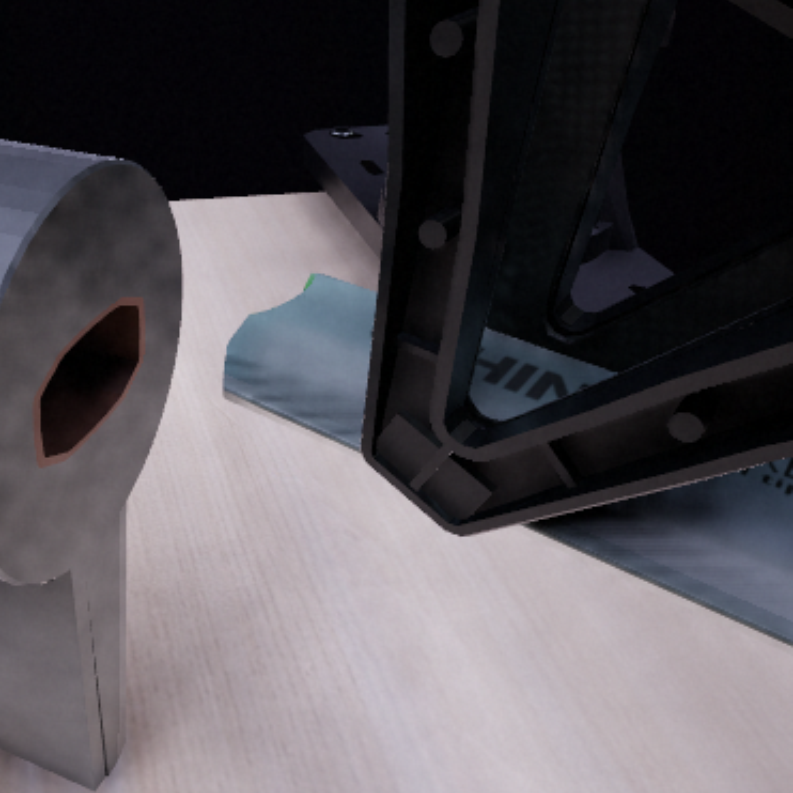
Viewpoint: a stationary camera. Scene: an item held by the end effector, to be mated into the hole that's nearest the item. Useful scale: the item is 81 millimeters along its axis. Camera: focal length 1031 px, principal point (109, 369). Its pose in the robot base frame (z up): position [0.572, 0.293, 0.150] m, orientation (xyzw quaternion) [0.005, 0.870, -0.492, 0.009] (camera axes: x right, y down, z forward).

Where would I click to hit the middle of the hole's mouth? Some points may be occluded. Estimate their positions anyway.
(94, 377)

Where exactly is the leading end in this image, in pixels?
(276, 334)

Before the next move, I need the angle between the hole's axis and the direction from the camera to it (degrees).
65

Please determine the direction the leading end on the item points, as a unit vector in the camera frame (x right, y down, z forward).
[-0.76, -0.35, 0.54]

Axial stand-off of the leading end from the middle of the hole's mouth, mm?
20.1 mm

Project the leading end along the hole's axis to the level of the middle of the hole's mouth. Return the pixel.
(137, 302)

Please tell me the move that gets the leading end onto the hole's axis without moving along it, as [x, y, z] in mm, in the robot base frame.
[5.9, 10.9, -5.2]

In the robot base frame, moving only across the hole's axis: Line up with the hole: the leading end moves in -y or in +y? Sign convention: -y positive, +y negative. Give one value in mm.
-10.9

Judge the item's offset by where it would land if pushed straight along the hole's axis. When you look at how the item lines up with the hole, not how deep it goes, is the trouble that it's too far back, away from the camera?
Yes

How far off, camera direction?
7.6 mm too far from the camera.

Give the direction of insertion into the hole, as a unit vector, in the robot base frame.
[0.88, -0.47, 0.00]

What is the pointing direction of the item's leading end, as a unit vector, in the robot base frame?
[0.76, -0.64, 0.04]

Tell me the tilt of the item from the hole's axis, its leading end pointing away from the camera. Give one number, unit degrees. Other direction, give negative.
+9

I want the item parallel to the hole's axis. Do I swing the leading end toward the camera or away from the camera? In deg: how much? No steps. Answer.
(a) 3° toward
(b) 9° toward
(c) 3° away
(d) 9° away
b

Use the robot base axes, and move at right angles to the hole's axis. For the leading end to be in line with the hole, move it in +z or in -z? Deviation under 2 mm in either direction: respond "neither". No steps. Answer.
-z
